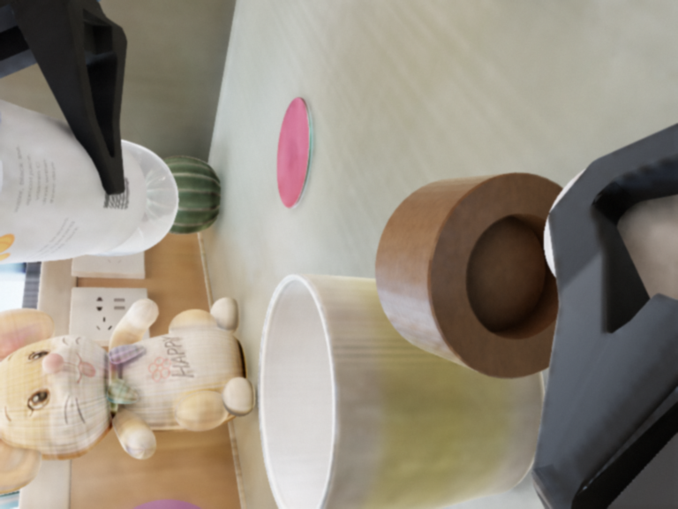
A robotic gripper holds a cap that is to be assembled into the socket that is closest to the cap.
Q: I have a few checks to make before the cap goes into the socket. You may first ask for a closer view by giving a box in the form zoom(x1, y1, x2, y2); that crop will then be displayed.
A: zoom(278, 10, 678, 410)
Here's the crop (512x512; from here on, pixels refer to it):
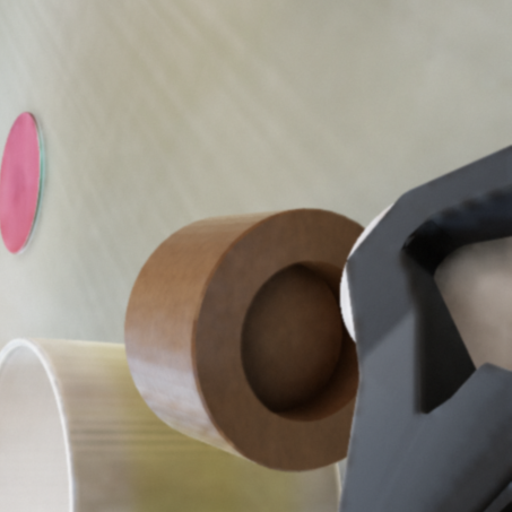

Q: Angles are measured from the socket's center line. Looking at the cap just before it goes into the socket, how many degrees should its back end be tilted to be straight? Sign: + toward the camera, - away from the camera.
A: -16.6°

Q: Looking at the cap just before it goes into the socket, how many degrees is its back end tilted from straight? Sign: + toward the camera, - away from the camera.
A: +16.6°

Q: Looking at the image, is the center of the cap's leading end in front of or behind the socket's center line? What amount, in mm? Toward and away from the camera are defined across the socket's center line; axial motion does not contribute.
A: 5 mm in front

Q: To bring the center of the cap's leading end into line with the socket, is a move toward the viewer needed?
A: no

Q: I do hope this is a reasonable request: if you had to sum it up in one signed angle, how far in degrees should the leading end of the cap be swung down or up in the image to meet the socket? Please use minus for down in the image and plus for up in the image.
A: -19.8°

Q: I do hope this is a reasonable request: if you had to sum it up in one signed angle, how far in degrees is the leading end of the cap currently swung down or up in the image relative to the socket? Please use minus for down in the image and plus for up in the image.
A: +19.8°
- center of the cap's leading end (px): [439, 281]
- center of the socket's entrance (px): [310, 341]
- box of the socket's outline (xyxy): [240, 260, 374, 421]
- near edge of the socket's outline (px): [240, 336]
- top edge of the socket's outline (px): [318, 260]
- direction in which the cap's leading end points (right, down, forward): [-0.04, -0.37, 0.93]
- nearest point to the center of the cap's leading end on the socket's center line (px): [455, 363]
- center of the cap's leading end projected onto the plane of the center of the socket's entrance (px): [295, 276]
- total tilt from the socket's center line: 25.6°
